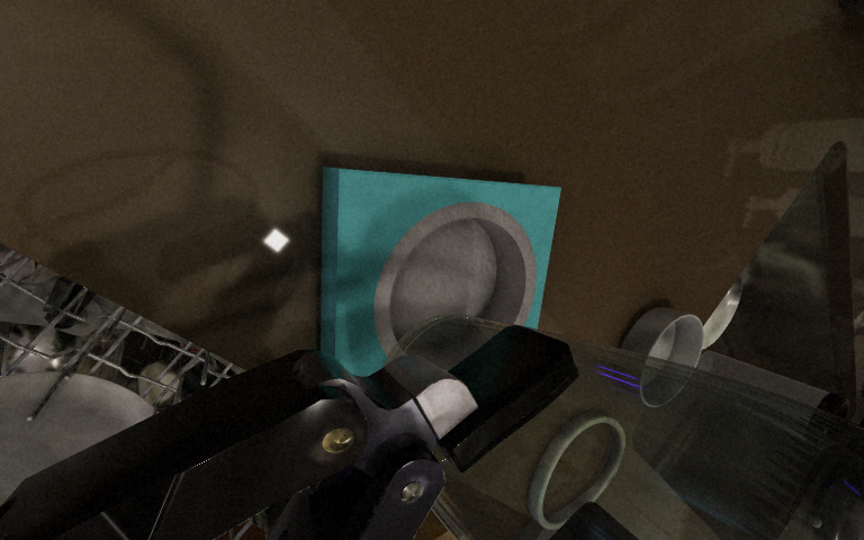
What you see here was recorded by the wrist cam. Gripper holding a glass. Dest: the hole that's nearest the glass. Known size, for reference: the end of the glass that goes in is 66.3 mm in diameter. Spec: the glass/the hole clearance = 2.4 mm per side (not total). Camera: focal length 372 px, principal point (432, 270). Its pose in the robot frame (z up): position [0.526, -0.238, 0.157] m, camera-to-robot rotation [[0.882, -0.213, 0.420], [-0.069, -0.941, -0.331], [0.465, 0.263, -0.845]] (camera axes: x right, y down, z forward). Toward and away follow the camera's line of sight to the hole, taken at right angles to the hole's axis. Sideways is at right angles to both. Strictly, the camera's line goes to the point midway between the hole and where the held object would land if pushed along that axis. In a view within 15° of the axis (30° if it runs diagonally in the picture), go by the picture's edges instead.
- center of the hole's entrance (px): (464, 297)
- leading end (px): (444, 389)
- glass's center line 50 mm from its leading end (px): (534, 444)
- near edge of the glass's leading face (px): (389, 351)
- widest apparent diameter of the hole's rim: 160 px
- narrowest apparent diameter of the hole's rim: 126 px
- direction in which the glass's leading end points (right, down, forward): [-0.52, -0.06, 0.85]
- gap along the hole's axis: 14.8 mm
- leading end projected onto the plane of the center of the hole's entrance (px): (428, 371)

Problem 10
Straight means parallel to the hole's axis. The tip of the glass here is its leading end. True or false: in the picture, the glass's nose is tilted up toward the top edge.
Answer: False

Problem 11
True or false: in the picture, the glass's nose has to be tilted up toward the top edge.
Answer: True

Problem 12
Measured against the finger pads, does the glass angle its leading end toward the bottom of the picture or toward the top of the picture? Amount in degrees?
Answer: up, 1°

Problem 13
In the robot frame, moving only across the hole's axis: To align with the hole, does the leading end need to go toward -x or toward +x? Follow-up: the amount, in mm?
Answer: +x, 20.6 mm

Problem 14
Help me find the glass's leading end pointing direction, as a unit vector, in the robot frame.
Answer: [-0.09, -0.19, -0.98]

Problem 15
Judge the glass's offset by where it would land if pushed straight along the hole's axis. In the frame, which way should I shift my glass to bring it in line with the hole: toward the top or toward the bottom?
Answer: top

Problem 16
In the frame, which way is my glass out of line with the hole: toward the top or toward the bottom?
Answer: bottom
